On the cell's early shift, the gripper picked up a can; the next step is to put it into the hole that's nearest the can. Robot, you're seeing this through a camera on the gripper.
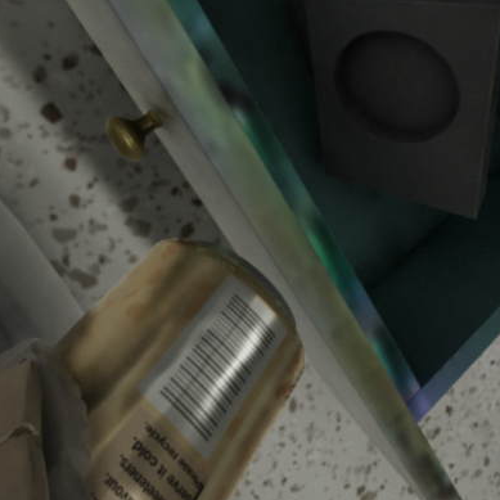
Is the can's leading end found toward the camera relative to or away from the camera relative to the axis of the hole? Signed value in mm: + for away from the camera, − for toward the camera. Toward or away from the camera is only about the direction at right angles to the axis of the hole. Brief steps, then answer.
Leading end at [238, 290], hole at [391, 90]
Gap along the axis ≈ 139.8 mm
Pushed straight in, it lands at [386, 94]
Its miss has a component of 6.2 px away from the camera
Scale that way ≈ 1.47 px/mm
Offset = 6.2 / 1.47 = 4.2 mm
Answer: +4.2
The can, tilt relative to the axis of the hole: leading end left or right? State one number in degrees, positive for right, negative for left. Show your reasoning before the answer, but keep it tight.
Leading end at [238, 290]
50 mm back along its center line: [136, 424]
If it were straight, that would be at [137, 425]
The difference has a component of 1.2 px left
At about 3.53 px/mm, that's 1.2 / 3.53 = 0.3 mm
Its rear end leans asin(0.3 / 50) = 0° that way
Answer: 0
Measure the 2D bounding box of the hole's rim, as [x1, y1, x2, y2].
[333, 30, 459, 142]
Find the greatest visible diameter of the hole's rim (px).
132
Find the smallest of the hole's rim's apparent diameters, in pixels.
105
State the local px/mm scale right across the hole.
1.9
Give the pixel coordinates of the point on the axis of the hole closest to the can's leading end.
[243, 288]
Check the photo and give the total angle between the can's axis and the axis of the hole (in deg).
0
